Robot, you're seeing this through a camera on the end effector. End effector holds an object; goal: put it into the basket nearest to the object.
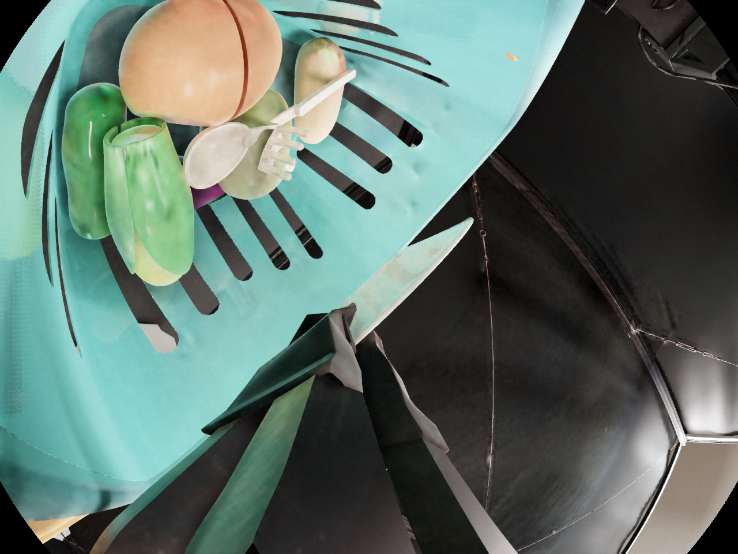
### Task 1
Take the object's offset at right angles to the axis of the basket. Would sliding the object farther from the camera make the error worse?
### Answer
No

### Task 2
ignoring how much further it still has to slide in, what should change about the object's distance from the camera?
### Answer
make it farther

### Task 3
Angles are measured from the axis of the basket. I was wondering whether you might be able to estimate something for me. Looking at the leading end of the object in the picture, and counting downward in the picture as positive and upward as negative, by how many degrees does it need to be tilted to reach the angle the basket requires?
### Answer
+3.2°

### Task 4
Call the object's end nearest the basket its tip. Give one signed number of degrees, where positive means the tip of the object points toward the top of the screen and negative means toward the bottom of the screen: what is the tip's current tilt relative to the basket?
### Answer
3.2

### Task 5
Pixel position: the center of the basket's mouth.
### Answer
(376, 249)

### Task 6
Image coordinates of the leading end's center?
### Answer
(357, 292)

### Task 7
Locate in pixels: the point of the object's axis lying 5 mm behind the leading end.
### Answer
(366, 302)

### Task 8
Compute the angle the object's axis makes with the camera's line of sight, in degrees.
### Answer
88.2 degrees

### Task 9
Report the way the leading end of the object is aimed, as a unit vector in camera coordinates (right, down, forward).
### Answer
[-0.68, -0.73, 0.04]

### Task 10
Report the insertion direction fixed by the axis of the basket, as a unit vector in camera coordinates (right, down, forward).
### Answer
[-0.72, -0.69, 0.04]

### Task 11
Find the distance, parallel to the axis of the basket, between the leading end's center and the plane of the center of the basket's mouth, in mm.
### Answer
6.9 mm

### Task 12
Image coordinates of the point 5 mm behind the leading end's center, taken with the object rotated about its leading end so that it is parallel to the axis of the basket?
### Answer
(366, 301)

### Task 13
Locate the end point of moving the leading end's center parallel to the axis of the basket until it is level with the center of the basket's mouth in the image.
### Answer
(343, 280)

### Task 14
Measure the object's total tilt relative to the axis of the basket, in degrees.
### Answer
3.2 degrees
